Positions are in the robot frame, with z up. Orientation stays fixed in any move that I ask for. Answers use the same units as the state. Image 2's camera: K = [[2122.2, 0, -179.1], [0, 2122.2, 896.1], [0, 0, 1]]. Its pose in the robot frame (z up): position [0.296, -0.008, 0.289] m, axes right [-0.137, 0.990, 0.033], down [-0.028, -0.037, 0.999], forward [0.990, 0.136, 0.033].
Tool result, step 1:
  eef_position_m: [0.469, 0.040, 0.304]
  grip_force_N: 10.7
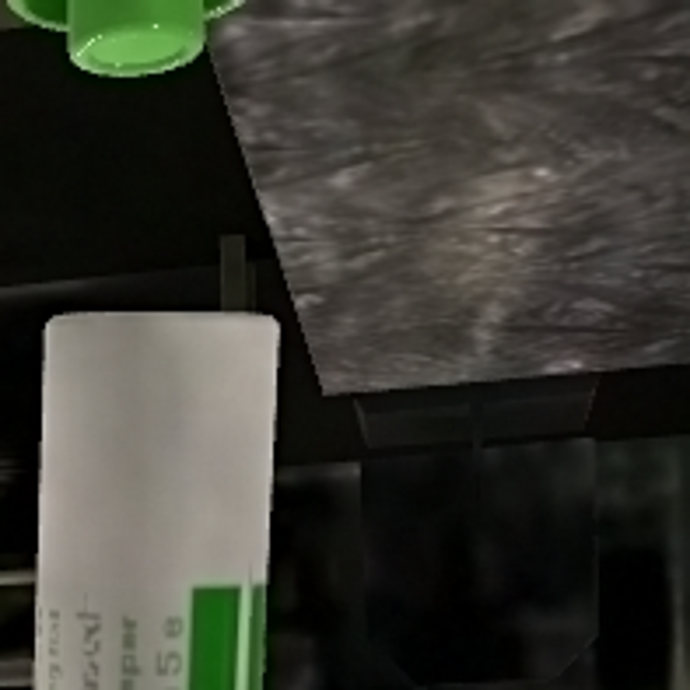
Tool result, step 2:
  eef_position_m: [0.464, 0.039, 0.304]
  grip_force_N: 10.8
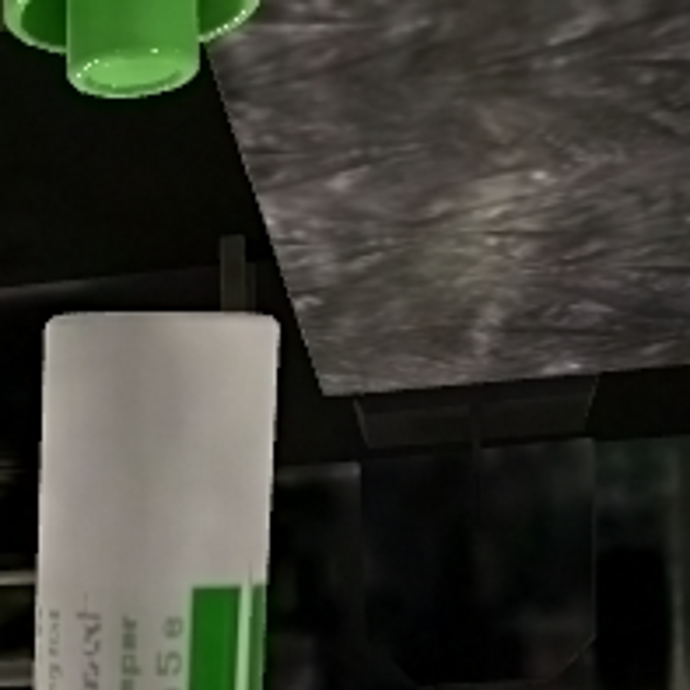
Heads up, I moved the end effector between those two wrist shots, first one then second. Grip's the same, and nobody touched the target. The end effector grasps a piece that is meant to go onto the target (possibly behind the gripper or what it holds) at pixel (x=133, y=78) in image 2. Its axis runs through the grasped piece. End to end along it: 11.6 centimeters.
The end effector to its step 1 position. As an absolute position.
[0.469, 0.040, 0.304]
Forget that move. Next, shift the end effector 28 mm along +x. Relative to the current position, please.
[0.028, 0.000, 0.000]
